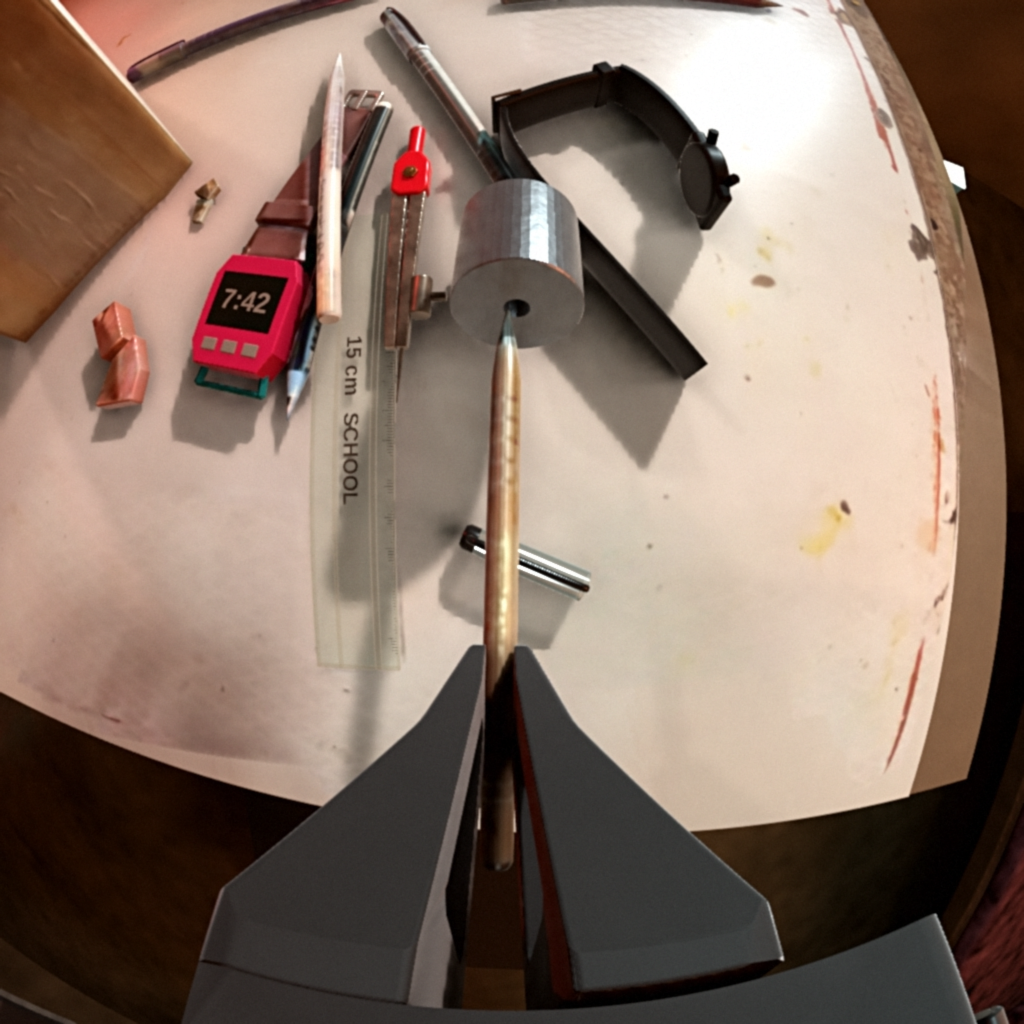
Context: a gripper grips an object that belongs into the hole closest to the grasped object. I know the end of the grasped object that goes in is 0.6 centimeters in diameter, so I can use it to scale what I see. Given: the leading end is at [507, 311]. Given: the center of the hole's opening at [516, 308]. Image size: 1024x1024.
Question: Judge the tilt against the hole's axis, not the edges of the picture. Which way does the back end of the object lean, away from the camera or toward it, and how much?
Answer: Away from the camera, 7 degrees.
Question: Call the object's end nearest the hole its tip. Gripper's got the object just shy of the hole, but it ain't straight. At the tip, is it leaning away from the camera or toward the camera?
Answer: Toward
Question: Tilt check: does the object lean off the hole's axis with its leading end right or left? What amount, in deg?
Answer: Left, 1°
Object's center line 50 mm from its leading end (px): [502, 493]
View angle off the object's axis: 54°
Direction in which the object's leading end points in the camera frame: [0.02, -0.97, 0.24]
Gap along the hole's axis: 0.0020 m
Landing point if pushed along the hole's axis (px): [507, 306]
